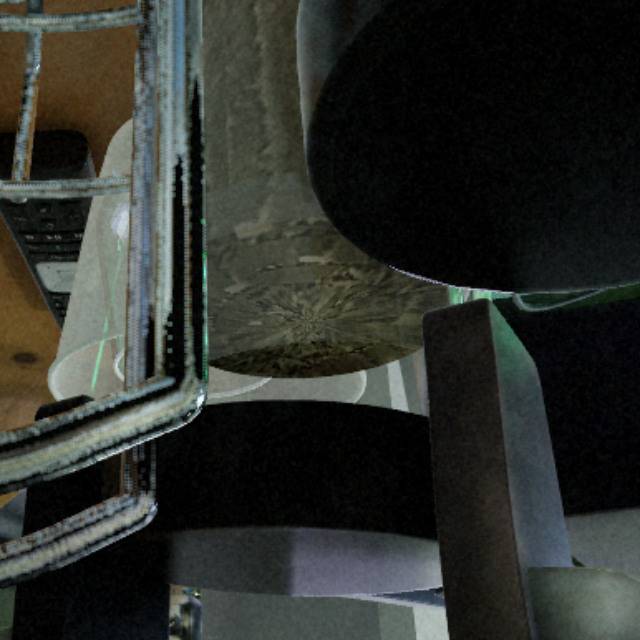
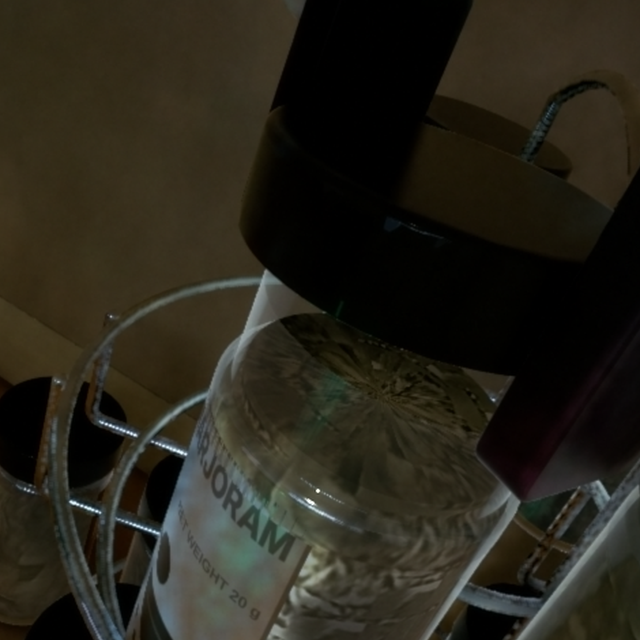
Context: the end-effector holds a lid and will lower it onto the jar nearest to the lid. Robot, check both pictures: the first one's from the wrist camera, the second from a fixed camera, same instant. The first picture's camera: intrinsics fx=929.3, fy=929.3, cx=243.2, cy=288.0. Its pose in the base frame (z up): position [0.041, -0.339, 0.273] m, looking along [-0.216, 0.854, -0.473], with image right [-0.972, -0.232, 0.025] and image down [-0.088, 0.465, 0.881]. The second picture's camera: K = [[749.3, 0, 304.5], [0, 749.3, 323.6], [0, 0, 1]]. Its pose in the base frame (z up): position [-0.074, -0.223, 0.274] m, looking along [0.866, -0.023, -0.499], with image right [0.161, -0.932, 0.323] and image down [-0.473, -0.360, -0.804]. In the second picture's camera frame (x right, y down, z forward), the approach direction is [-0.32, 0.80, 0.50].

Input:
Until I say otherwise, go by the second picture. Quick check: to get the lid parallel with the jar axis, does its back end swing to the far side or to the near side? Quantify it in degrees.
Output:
Near side, 2 degrees

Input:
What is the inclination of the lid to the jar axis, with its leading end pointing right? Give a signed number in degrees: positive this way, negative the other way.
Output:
3

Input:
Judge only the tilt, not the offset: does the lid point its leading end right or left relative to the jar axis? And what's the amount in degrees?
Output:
Right, 3 degrees

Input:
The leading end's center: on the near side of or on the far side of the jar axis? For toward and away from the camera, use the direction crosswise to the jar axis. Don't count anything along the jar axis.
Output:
Far side
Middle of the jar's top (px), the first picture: [307, 322]
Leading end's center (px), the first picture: [293, 461]
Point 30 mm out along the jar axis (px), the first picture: [322, 561]
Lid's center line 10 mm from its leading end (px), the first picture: [293, 546]
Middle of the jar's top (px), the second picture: [382, 395]
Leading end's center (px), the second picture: [419, 267]
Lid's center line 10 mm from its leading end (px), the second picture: [451, 191]
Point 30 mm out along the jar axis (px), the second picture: [484, 189]
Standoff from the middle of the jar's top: 17.7 mm
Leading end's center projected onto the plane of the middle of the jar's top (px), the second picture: [366, 380]
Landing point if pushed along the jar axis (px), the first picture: [286, 329]

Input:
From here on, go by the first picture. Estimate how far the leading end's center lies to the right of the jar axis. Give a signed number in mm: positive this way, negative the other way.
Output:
-2.7

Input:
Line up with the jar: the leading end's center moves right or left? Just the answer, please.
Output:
Right
